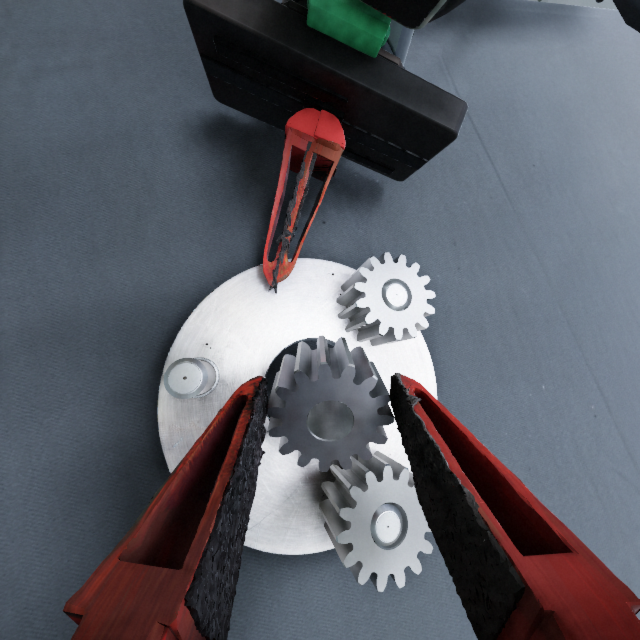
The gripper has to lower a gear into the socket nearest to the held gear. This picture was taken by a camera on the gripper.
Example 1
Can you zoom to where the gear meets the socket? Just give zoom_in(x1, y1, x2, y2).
zoom_in(180, 290, 400, 510)
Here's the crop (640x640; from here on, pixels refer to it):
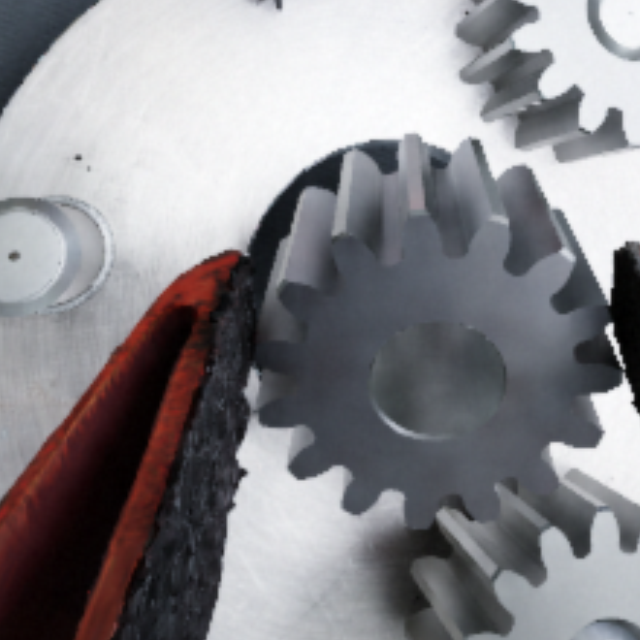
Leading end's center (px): [426, 269]
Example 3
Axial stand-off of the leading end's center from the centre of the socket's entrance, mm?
Hard to tell when looking along the axis: about 14 to 29 mm. A side view would help.
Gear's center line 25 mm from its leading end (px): [437, 380]
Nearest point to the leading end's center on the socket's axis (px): [429, 298]
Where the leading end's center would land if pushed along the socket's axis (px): [394, 265]
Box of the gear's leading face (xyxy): [280, 131, 572, 392]
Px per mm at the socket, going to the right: 5.8
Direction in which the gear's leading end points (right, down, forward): [-0.03, -0.28, 0.96]
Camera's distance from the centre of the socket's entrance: 13.3 cm
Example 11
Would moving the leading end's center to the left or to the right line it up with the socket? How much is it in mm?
0 mm
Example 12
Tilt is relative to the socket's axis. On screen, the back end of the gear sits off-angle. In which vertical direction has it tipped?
Down
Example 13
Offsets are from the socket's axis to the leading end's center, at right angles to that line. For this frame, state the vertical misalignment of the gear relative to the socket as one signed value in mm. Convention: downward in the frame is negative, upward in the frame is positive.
+4 mm
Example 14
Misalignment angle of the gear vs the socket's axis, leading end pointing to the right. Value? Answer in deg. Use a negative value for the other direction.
+12
